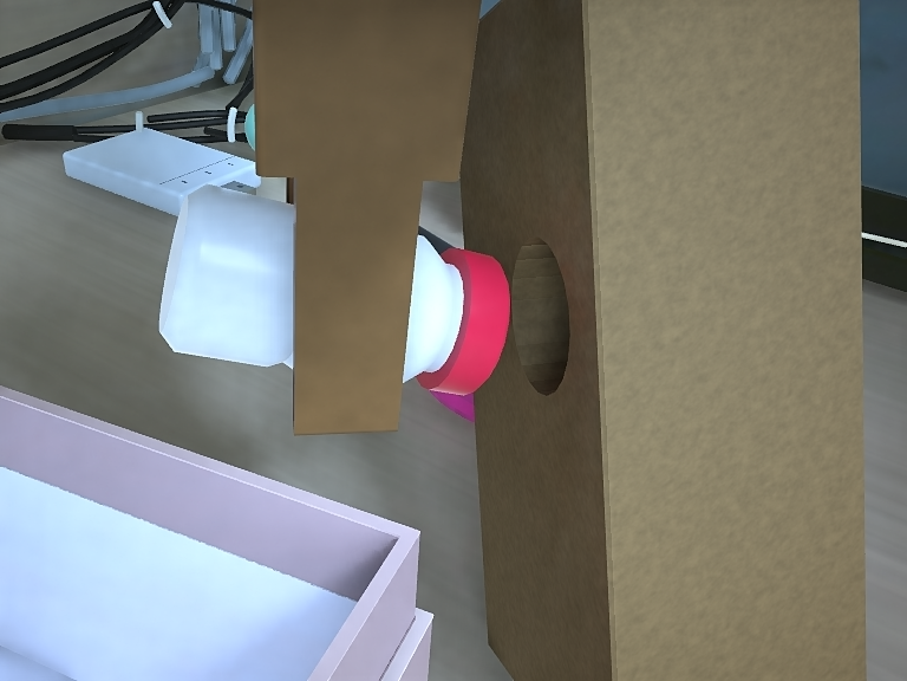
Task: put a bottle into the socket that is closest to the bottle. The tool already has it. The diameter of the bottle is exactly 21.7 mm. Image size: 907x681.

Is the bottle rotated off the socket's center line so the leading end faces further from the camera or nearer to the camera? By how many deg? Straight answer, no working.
Further, 9 degrees
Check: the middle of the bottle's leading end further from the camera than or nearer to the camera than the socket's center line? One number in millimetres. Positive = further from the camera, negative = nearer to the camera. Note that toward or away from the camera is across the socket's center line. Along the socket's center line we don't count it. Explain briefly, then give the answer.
Leading end at [479, 326], socket at [538, 316]
Gap along the axis ≈ 10.6 mm
Pushed straight in, it lands at [546, 320]
Its miss has a component of 7.5 px nearer to the camera
Scale that way ≈ 2.36 px/mm
Offset = 7.5 / 2.36 = 3.2 mm
So: -3.2
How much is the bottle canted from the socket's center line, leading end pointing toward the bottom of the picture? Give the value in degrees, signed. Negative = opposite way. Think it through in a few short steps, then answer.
Leading end at [479, 326]
30 mm back along its center line: [280, 286]
If it were straight, that would be at [273, 344]
The difference has a component of 56.7 px toward the top of the picture
At about 7.32 px/mm, that's 56.7 / 7.32 = 7.7 mm
Its rear end leans asin(7.7 / 30) = 15° that way, so its leading end points toward the bottom of the picture
So: 15
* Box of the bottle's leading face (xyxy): [449, 257, 513, 395]
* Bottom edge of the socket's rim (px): [544, 395]
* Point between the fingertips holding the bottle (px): [336, 358]
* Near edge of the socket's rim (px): [569, 313]
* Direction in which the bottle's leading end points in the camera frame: [0.90, 0.17, 0.40]
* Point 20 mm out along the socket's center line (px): [412, 327]
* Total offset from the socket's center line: 3.3 mm
